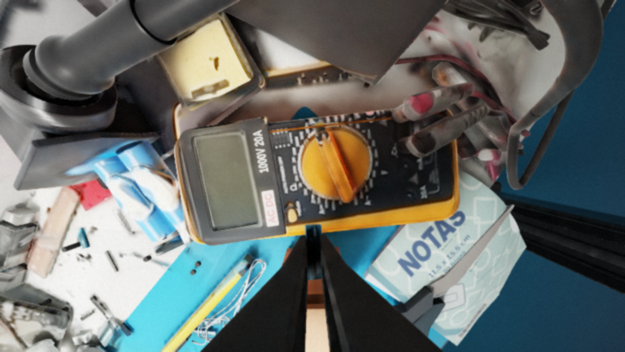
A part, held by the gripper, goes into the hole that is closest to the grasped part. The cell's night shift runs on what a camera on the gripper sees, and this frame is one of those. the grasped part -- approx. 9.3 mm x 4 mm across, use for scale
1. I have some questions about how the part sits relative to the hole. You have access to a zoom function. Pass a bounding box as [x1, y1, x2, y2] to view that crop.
[240, 190, 370, 320]
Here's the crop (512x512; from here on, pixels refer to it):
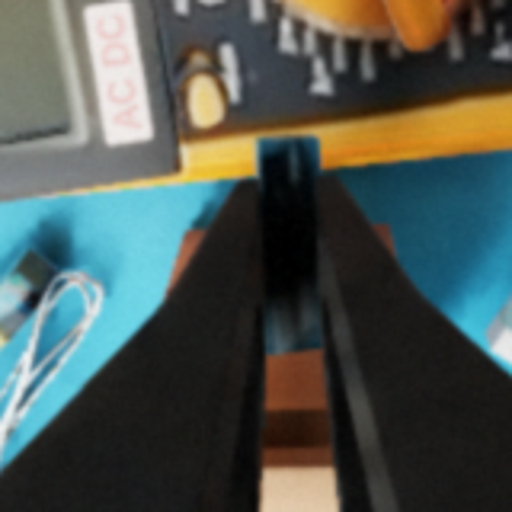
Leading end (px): (295, 349)
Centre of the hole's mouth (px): (286, 428)
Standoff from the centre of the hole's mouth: 10 mm
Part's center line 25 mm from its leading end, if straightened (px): (287, 176)
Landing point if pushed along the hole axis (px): (298, 418)

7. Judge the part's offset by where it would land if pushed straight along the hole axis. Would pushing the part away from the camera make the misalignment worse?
Yes

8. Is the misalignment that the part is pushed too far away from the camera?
Yes

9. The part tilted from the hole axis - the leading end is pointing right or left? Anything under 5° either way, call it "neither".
neither

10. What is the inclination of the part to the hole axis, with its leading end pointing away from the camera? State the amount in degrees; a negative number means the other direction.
-12.7

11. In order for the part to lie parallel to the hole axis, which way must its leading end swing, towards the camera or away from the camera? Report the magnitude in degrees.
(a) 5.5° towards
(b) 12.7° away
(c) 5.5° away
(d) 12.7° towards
b

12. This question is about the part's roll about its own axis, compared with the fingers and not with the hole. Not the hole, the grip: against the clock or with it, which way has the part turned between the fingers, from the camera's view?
against

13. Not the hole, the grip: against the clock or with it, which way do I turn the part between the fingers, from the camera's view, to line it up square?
with

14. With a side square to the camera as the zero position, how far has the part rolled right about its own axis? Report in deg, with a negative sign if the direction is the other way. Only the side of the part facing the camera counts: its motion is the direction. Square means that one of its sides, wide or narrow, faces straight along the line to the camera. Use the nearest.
+13.3

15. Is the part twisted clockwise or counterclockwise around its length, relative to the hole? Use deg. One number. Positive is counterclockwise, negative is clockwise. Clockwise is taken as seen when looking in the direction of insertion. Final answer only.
+15.2
